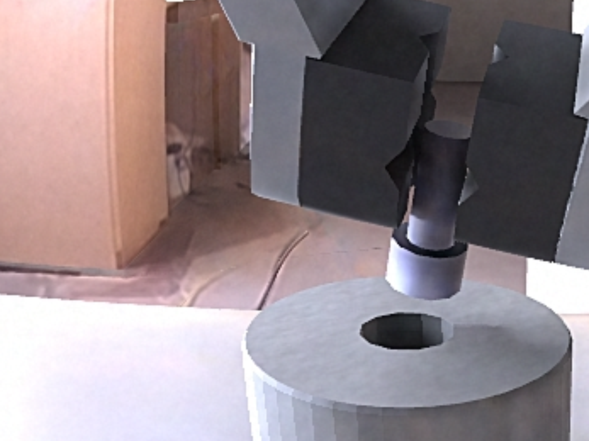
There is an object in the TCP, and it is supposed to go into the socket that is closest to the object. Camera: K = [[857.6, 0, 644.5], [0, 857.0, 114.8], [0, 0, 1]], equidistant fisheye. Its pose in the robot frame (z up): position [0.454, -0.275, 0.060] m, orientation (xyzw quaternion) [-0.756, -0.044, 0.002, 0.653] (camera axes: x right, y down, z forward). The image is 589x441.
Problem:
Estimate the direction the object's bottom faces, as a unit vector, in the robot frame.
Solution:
[-0.20, 0.11, -0.97]
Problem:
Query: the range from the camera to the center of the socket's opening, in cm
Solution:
8.9 cm
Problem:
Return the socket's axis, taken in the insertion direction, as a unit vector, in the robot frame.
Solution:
[0.00, 0.00, -1.00]
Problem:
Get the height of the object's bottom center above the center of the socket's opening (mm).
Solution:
5 mm
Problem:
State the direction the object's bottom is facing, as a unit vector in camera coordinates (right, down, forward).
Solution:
[-0.24, 0.93, 0.27]
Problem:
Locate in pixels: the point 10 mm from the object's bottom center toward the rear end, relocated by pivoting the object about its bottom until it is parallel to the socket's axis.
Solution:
(422, 186)
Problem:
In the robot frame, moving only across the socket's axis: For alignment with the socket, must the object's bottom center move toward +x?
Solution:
No
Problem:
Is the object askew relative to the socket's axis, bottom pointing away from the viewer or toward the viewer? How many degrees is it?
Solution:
Away, 10.0°
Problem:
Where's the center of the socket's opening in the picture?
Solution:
(406, 330)
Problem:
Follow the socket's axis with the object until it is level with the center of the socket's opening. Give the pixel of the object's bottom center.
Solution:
(424, 320)
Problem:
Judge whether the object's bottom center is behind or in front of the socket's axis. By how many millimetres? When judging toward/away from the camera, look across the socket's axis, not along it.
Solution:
Behind, 3 mm
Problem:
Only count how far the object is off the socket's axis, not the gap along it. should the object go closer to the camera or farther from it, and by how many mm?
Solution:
closer to the camera, 3 mm
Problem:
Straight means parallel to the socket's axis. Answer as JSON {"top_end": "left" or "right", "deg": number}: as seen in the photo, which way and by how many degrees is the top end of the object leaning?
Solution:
{"top_end": "right", "deg": 8.6}
